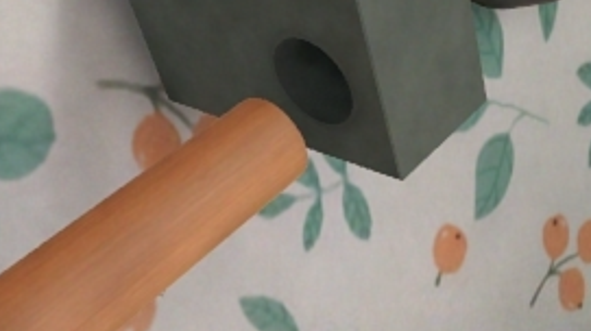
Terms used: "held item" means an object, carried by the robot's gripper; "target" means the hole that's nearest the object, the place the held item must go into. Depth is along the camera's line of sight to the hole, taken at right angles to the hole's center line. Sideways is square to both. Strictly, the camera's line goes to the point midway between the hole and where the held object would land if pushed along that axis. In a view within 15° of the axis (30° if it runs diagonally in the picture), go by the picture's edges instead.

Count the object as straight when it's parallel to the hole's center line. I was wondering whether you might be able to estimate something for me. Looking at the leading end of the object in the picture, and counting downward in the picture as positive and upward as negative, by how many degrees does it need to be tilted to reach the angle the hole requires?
-1.7°

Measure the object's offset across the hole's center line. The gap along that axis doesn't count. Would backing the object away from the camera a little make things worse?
Yes

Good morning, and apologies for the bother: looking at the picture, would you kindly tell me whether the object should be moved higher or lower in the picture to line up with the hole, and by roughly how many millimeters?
Higher, by 5.0 mm

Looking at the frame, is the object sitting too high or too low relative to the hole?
Too low

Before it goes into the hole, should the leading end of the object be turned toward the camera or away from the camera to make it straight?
toward

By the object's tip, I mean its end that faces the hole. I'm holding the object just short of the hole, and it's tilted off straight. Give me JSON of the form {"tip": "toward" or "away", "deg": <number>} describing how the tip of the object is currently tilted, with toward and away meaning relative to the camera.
{"tip": "away", "deg": 2.0}

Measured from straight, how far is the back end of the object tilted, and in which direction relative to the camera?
2.0°, toward the camera
